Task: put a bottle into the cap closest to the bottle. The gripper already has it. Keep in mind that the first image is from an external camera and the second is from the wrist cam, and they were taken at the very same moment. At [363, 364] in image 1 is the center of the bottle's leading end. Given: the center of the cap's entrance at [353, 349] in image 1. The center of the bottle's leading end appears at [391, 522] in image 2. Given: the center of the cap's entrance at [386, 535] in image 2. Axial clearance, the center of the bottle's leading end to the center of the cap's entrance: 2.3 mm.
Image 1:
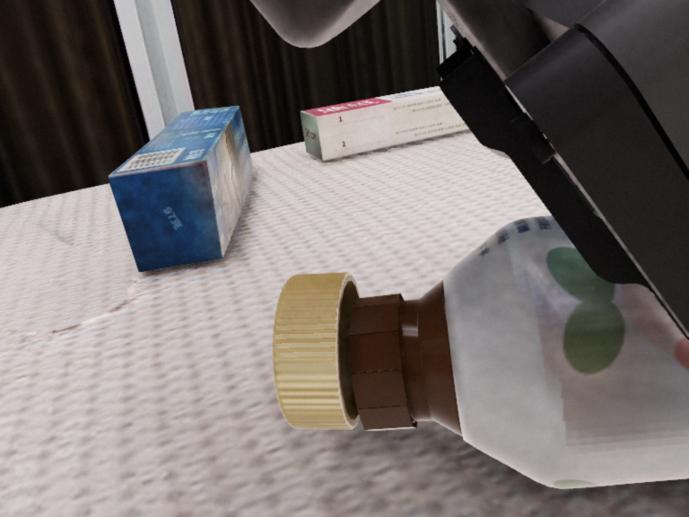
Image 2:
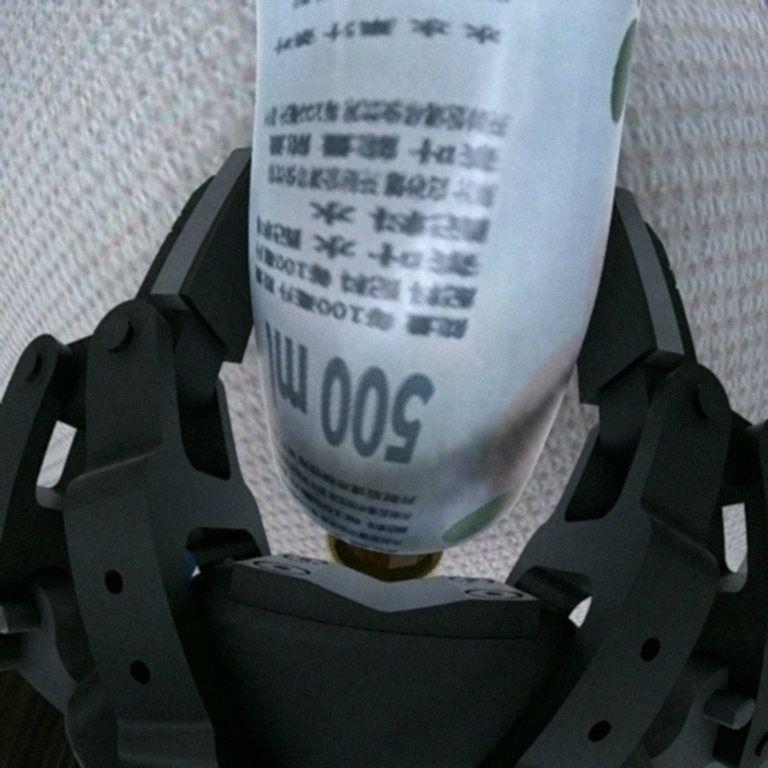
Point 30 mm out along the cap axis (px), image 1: [477, 346]
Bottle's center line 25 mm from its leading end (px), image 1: [465, 354]
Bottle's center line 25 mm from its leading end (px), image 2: [398, 475]
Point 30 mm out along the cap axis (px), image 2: [397, 473]
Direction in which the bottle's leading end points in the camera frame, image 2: [-0.05, 0.78, 0.62]
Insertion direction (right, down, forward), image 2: [-0.09, 0.82, 0.57]
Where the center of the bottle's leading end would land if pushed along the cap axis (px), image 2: [390, 526]
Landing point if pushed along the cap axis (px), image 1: [354, 364]

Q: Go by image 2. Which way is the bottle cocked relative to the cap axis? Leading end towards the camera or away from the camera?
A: Away

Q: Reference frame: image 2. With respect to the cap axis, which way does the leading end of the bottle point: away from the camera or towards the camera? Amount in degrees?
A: 4.1° away

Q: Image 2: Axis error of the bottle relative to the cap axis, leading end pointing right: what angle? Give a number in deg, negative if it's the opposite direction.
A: 1.3

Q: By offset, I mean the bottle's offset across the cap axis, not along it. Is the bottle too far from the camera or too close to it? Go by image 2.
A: Too far from the camera, by 3.8 mm.
